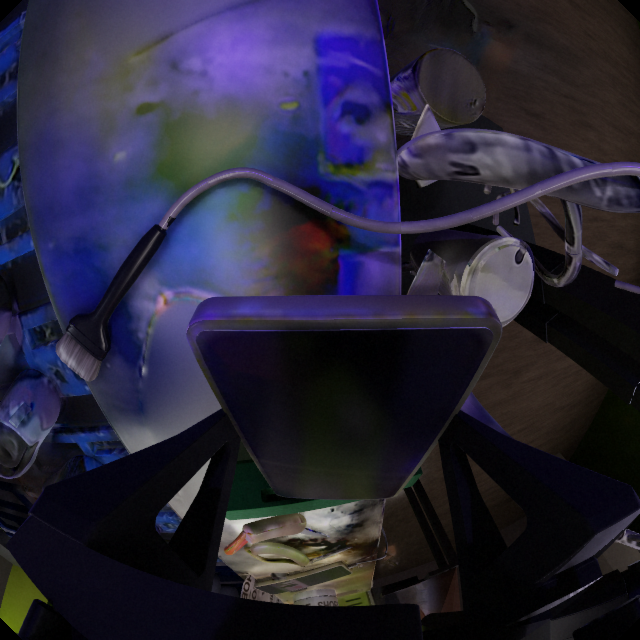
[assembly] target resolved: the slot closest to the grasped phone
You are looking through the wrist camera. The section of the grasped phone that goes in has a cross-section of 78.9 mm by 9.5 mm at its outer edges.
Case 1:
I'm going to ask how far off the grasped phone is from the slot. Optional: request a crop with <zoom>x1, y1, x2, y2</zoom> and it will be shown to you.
<zoom>170, 220, 540, 590</zoom>
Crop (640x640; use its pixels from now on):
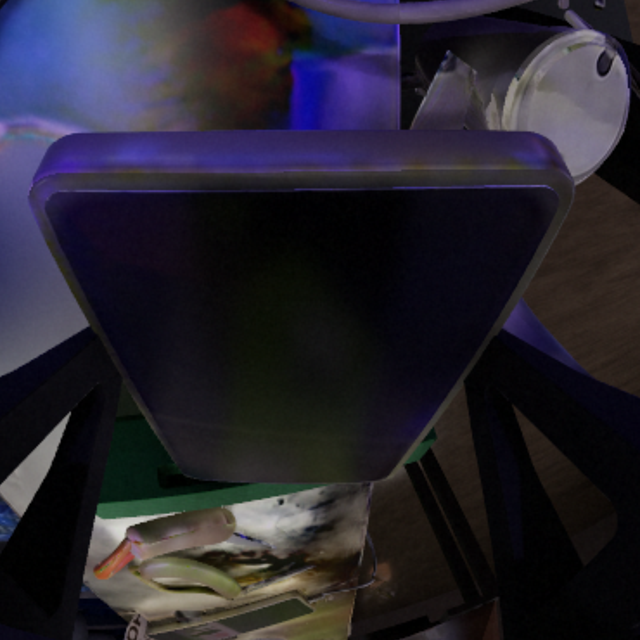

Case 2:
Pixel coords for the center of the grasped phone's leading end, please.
(287, 473)

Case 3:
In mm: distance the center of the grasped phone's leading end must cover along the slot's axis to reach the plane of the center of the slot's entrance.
Hard to tell at this size: probably 0 to 7 mm. A closer look would help.

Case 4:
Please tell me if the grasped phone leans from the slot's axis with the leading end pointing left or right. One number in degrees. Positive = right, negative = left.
-0.8

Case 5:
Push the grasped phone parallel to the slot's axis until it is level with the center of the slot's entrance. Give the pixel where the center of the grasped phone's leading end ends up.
(287, 473)

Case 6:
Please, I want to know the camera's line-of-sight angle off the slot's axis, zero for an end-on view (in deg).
15.0

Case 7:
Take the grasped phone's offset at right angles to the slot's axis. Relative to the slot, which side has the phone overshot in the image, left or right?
Right

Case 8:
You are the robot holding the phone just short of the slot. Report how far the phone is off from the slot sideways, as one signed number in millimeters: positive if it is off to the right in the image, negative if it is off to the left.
+11.3 mm

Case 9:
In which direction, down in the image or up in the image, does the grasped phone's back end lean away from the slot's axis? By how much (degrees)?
0.5° up

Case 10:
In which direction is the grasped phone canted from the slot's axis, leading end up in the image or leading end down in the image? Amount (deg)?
0.5° down

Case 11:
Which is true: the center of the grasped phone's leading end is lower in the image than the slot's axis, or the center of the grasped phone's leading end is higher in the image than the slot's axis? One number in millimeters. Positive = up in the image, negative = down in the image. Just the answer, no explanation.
-5.0

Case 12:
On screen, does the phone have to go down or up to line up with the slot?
Up

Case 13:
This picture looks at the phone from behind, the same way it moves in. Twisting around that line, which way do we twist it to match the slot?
Counterclockwise.

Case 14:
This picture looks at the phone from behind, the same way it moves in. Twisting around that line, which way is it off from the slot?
Clockwise.

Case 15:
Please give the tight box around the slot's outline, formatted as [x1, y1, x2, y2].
[156, 428, 360, 489]

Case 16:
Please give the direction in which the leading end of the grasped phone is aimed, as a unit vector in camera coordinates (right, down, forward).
[0.03, 0.73, 0.68]

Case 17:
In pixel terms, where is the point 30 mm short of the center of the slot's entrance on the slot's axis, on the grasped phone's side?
(254, 440)

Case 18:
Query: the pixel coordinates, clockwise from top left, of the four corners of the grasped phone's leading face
(198, 458), (377, 461), (378, 483), (195, 480)

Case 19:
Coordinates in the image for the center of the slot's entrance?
(258, 462)
